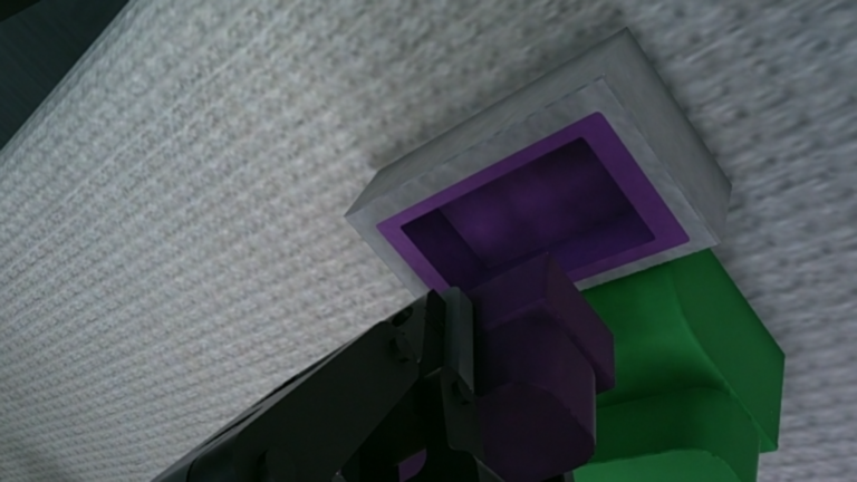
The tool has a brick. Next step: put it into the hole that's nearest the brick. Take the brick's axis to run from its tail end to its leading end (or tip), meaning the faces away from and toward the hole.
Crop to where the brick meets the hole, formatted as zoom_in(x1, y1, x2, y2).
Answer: zoom_in(250, 22, 710, 482)
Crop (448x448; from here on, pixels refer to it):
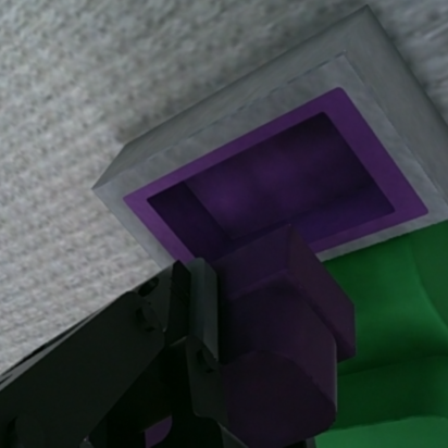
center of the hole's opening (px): (261, 204)
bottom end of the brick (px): (223, 312)
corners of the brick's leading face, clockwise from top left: (101, 318), (290, 222), (356, 306), (168, 387)
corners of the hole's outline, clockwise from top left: (145, 199), (323, 110), (397, 211), (212, 278)
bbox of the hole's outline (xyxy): [145, 110, 397, 278]
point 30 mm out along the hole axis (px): (226, 275)
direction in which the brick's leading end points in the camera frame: [0.17, -0.55, 0.82]
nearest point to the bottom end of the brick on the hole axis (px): (228, 272)
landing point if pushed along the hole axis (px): (255, 245)

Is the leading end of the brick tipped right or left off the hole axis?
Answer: left

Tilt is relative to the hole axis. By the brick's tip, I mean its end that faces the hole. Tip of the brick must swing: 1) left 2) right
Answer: 2

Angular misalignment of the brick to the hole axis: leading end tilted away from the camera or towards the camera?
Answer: away

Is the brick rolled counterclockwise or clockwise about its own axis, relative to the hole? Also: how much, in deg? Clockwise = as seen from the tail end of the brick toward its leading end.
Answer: clockwise, 2°

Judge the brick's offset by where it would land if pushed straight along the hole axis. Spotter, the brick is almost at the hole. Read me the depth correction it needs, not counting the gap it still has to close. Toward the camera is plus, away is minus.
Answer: +15.4 mm

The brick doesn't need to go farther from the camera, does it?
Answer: No, it doesn't.
